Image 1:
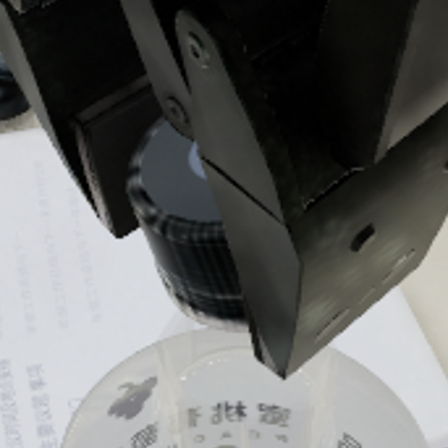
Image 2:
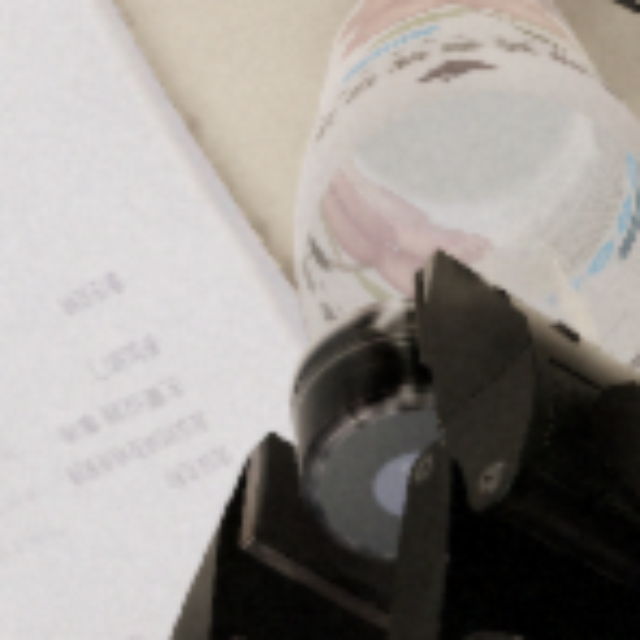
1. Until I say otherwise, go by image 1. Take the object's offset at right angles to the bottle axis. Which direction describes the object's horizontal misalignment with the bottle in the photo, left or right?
Right
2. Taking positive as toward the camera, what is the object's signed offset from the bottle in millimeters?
-14.2 mm
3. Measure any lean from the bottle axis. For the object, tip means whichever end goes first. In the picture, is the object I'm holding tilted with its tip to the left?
No
